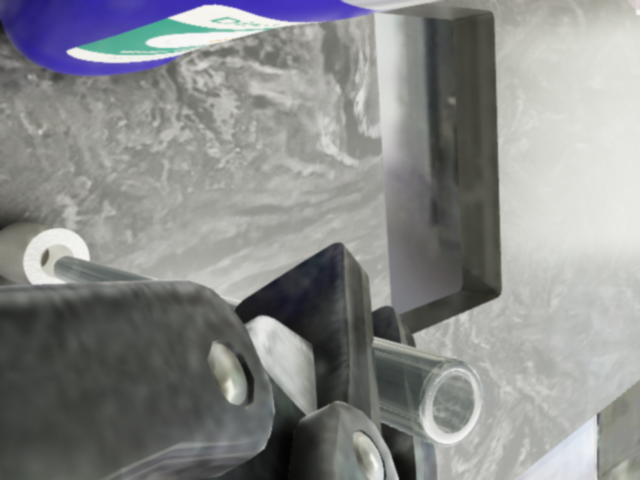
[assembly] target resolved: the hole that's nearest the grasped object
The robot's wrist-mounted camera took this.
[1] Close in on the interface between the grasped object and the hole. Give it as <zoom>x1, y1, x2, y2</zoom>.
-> <zoom>20, 210, 140, 330</zoom>
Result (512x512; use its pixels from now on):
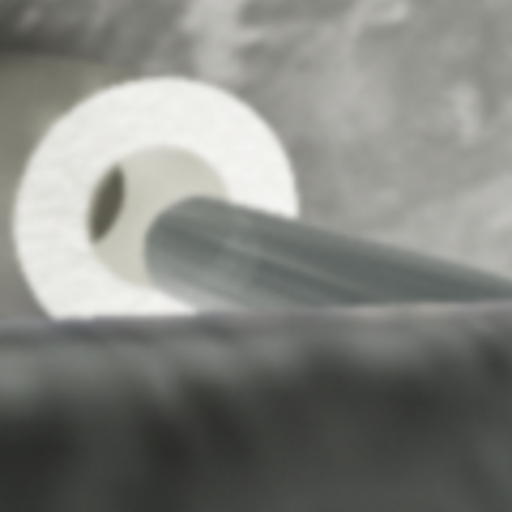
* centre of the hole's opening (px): (160, 217)
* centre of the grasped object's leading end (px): (202, 251)
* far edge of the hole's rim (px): (229, 236)
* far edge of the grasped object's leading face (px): (257, 265)
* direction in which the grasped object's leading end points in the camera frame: [-0.54, -0.04, 0.84]

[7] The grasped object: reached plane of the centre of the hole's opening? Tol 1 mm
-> no
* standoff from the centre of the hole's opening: 5 mm
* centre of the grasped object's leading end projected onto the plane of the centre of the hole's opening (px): (182, 245)

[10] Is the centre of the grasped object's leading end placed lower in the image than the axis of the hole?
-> yes

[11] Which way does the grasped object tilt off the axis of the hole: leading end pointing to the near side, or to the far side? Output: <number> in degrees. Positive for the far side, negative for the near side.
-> 10.8

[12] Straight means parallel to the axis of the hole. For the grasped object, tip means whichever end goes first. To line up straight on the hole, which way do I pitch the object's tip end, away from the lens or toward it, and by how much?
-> Toward the lens, 10.8°

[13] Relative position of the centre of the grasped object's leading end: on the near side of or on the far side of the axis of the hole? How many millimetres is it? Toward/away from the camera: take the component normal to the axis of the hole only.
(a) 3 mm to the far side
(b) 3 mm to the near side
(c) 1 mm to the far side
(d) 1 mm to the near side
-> a

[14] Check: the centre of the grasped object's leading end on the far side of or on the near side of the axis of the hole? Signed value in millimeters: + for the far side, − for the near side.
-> 3
